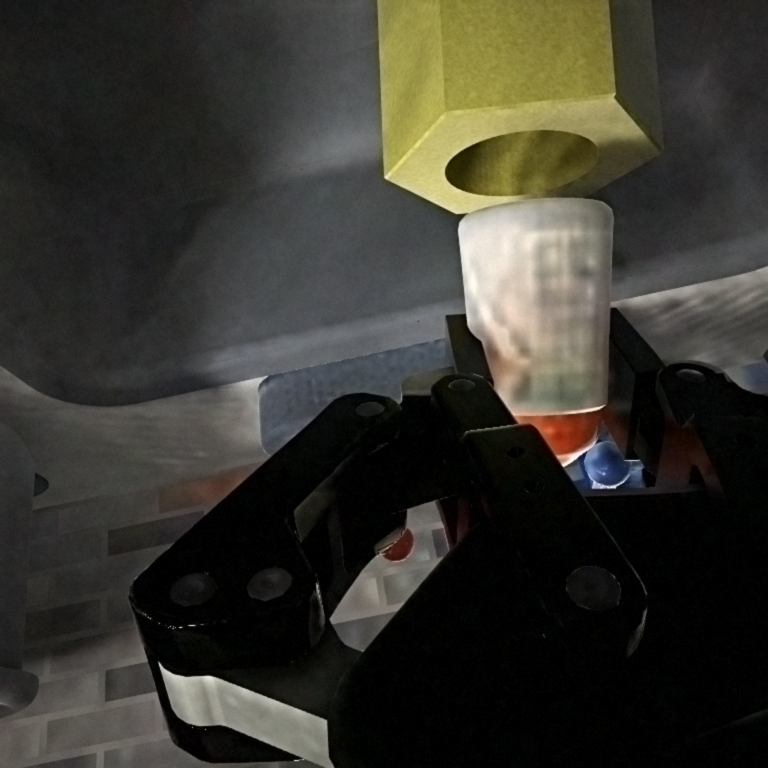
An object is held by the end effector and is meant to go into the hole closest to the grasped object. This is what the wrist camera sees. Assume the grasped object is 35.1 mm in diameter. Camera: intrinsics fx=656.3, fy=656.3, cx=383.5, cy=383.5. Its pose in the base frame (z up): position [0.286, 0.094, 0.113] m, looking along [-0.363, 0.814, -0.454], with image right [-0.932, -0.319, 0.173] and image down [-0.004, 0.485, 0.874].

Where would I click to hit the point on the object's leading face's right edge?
(611,204)
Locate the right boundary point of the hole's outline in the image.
(599,156)
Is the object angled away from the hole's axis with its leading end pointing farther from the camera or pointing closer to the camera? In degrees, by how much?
Closer, 10°
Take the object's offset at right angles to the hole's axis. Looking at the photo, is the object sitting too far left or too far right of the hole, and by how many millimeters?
Too far right, 2.4 mm
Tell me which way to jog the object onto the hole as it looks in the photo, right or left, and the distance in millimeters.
Left, 2.4 millimeters
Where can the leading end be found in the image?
(533,211)
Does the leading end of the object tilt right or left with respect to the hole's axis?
Right
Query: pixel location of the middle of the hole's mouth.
(520,166)
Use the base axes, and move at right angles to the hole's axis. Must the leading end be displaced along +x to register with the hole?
No
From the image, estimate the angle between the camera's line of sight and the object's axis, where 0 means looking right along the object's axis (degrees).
80°
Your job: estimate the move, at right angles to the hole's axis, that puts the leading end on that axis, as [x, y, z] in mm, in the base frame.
[-1.4, 5.7, -2.4]
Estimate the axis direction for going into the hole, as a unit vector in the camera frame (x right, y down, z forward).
[-0.04, -0.99, 0.10]
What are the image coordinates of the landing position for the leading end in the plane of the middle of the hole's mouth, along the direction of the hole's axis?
(529,155)
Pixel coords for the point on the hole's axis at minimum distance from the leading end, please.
(523,221)
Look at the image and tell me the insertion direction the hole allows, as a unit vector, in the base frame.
[0.00, -0.39, -0.92]
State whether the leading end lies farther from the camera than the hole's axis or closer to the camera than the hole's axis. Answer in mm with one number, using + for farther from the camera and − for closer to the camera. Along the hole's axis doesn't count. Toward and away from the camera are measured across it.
-5.9
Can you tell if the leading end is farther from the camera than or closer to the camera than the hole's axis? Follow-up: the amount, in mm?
Closer, 5.9 mm
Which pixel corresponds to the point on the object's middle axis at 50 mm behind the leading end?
(540,424)
